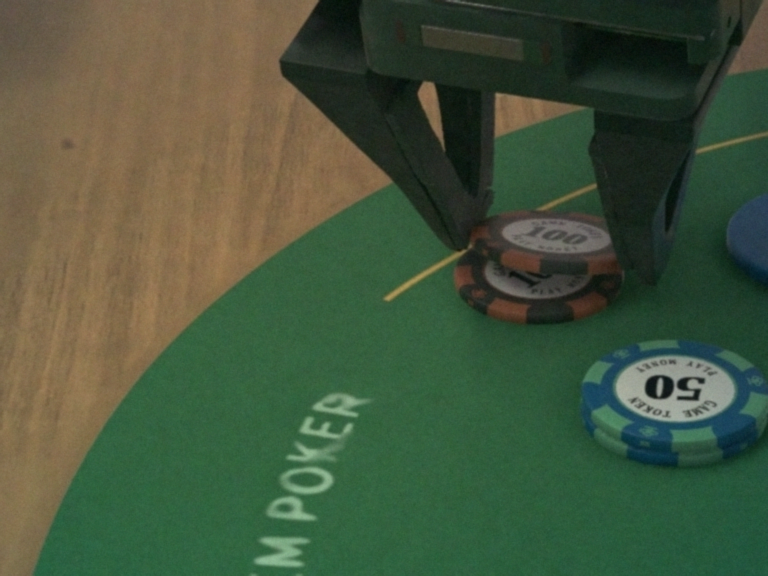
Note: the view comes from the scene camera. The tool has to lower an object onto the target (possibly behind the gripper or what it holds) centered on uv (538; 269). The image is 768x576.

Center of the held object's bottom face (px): (555, 248)
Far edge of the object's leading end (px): (553, 222)
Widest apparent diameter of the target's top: 168 px
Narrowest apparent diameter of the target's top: 86 px
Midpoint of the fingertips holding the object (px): (558, 250)
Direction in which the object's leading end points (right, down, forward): [-0.05, 0.94, 0.33]
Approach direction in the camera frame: [0.04, 0.85, 0.52]
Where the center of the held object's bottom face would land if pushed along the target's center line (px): (555, 272)
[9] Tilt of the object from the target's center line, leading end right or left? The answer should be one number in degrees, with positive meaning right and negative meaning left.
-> -5
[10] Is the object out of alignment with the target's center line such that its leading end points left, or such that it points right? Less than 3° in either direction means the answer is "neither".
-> Left
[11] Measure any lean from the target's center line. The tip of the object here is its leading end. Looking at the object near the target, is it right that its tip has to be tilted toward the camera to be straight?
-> No
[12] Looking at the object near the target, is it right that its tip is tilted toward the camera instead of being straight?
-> Yes
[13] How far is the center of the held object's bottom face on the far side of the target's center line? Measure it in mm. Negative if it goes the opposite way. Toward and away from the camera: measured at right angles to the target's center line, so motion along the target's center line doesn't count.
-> -1.5
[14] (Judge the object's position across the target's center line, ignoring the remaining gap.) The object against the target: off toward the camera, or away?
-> toward the camera
